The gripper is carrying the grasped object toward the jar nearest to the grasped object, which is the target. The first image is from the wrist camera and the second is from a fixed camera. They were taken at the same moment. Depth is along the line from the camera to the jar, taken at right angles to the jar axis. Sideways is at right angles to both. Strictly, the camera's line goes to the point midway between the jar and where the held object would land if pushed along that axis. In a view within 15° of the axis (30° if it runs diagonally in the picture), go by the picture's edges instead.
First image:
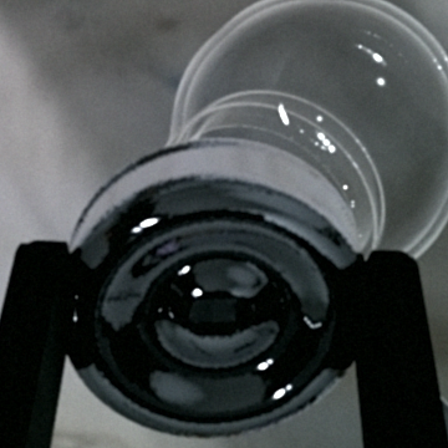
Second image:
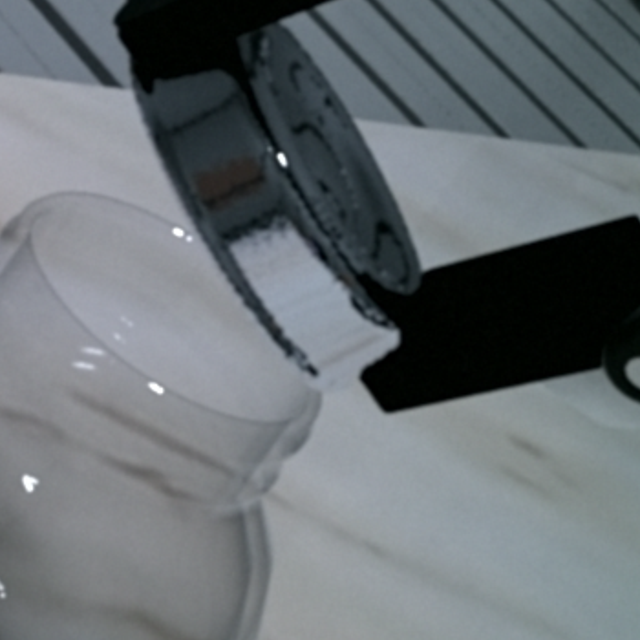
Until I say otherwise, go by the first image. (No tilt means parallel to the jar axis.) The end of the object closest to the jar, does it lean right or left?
It leans left.

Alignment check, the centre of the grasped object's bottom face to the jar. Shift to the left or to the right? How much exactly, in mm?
0.2 mm right

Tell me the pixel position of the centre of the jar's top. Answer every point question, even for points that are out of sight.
(250, 227)

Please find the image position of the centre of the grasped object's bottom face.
(217, 270)

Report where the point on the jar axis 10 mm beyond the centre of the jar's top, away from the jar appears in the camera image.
(231, 253)

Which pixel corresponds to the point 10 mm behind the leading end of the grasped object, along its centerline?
(218, 305)

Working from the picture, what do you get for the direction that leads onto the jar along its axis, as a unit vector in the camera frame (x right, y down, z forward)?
[0.34, -0.30, 0.89]

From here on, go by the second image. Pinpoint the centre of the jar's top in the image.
(175, 306)

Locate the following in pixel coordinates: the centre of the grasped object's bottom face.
(239, 213)

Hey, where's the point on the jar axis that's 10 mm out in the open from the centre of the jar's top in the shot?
(216, 249)

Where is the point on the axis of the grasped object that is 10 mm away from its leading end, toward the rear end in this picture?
(305, 176)

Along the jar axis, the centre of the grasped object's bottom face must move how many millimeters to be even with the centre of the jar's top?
15.9 mm

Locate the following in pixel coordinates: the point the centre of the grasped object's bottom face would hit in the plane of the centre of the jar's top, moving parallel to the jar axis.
(174, 305)

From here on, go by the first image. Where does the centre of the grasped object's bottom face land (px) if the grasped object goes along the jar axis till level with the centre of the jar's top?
(249, 226)
